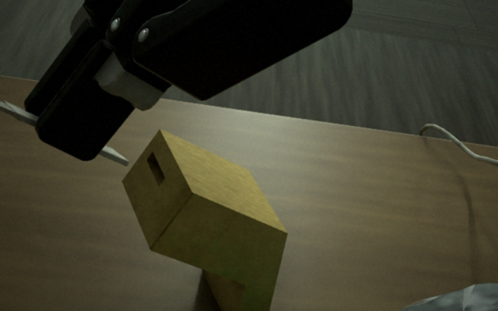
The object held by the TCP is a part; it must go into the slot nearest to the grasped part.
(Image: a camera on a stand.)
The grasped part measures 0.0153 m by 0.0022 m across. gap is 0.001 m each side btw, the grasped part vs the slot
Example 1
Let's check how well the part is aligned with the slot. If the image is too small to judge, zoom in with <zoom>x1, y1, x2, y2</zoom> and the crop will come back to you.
<zoom>0, 21, 290, 311</zoom>
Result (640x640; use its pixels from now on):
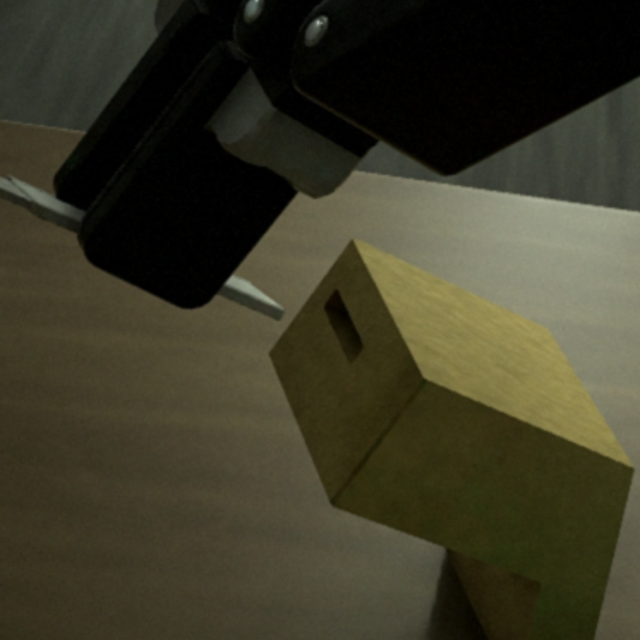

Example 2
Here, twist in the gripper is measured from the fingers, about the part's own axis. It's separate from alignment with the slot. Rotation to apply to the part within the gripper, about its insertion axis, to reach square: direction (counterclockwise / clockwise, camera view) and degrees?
clockwise, 16°

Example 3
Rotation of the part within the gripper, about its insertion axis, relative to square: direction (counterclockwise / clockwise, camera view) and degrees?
counterclockwise, 16°

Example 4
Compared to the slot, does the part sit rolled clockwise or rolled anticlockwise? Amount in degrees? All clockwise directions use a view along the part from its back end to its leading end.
17° anticlockwise

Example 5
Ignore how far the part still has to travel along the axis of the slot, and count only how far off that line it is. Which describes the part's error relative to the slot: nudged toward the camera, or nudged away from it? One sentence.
It's nudged toward the camera.

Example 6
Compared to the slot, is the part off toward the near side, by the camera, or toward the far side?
Toward the near side, 4.1 mm.

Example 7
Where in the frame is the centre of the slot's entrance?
(343, 325)

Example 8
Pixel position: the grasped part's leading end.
(265, 301)

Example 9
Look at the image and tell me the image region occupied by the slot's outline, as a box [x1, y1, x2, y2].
[322, 287, 365, 365]

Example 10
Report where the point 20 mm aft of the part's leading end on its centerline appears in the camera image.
(158, 255)

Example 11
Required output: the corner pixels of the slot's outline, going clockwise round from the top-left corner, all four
(336, 287), (365, 346), (350, 365), (322, 306)

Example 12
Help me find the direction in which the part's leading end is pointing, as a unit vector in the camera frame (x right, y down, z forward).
[0.72, 0.35, 0.60]

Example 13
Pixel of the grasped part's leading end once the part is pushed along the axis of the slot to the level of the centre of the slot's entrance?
(351, 338)

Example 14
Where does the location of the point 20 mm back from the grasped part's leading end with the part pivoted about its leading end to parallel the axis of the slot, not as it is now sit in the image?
(157, 255)
